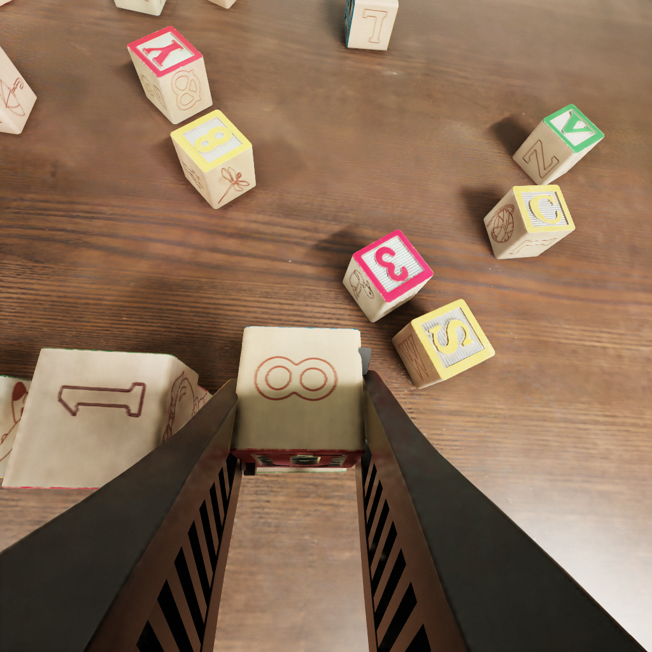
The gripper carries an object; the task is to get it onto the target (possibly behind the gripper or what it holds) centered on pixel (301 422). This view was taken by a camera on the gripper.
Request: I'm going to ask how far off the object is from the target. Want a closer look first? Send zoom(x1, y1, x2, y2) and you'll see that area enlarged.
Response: zoom(210, 300, 390, 480)
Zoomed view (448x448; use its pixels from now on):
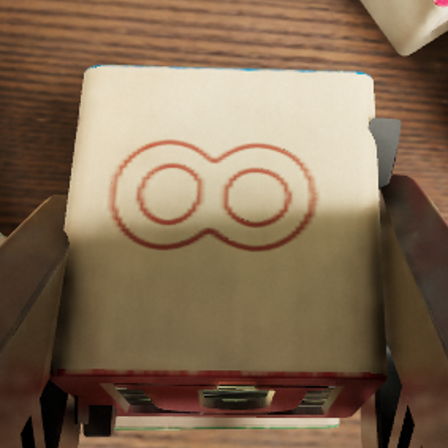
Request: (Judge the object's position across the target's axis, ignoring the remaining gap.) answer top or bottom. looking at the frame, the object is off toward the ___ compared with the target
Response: top
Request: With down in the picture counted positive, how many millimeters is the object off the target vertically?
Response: -2 mm
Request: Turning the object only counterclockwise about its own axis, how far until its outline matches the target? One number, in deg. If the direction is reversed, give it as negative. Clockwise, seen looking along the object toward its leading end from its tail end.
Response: 1
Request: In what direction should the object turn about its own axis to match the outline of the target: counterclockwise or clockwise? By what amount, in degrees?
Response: Counterclockwise, 1°
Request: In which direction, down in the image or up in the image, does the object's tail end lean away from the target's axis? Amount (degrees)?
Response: Up, 10°
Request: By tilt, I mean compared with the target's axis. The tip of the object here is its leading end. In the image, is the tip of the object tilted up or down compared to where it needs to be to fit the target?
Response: down
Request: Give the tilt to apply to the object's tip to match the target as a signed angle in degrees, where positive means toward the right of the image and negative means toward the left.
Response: -4°
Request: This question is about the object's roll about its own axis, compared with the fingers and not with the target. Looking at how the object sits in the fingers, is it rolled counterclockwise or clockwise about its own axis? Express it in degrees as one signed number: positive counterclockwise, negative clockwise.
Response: -2
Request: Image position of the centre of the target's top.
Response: (227, 304)
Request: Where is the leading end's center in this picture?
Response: (227, 287)
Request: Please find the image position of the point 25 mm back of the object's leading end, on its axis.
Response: (224, 223)
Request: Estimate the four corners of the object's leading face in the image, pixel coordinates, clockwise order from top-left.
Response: (119, 170), (343, 175), (350, 419), (93, 416)
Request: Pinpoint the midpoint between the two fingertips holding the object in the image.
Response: (225, 235)
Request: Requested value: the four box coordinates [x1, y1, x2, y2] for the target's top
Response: [104, 184, 341, 432]
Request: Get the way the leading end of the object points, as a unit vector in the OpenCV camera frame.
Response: [-0.05, 0.47, 0.88]
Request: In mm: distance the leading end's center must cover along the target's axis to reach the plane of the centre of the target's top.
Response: Hard to tell from nearly end-on: roughly 3 to 16 mm. A look from the side would settle it.
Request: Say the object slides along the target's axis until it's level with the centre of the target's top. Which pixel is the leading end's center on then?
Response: (225, 290)
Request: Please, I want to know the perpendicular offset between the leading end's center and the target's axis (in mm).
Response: 2 mm
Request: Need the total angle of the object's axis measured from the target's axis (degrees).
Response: 11°
